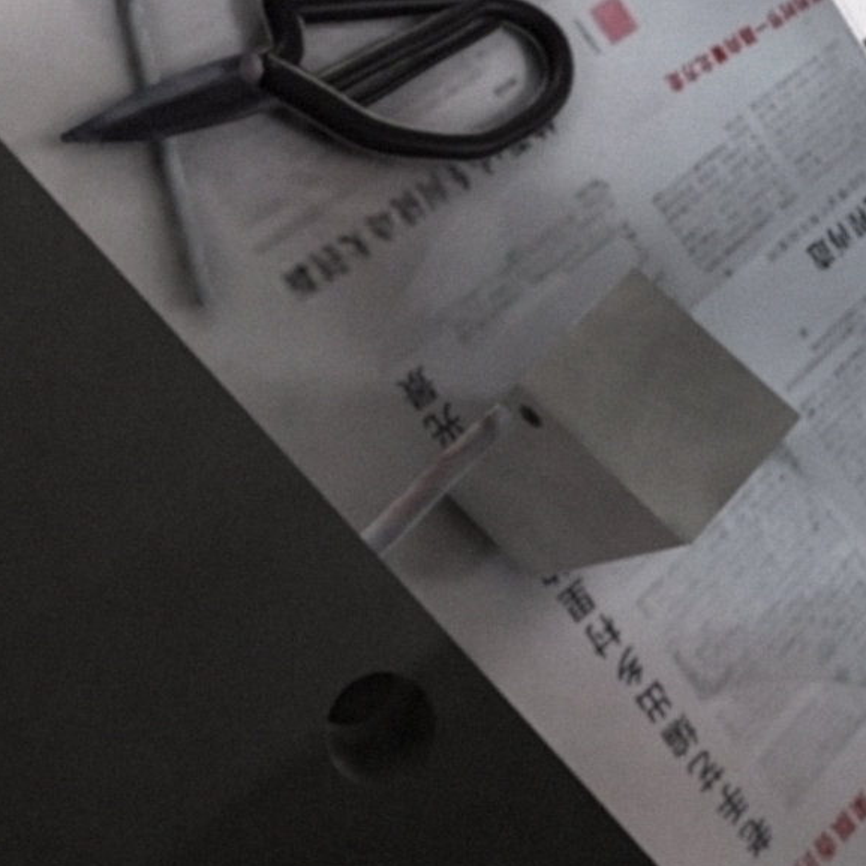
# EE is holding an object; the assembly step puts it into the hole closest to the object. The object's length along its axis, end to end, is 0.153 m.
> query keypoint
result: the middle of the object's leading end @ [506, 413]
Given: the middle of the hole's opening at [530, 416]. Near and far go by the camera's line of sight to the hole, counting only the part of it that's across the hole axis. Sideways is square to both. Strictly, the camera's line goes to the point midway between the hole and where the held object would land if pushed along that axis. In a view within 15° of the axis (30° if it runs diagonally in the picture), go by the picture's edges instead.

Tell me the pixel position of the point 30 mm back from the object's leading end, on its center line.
[389, 528]

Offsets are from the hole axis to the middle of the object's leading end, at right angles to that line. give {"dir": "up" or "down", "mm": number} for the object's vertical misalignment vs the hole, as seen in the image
{"dir": "up", "mm": 3.4}

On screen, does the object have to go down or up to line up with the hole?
Down

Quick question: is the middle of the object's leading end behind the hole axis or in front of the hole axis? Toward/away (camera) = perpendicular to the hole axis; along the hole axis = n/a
in front

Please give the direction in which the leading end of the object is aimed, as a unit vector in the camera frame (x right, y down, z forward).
[0.72, -0.67, 0.16]

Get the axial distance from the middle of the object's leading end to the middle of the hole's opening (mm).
5.7 mm

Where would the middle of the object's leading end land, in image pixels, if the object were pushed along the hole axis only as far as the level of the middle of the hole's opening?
[527, 393]

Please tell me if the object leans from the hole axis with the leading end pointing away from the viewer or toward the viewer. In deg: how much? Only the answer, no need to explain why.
toward, 6°

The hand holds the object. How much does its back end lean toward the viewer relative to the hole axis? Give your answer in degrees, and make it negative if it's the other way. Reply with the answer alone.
-6
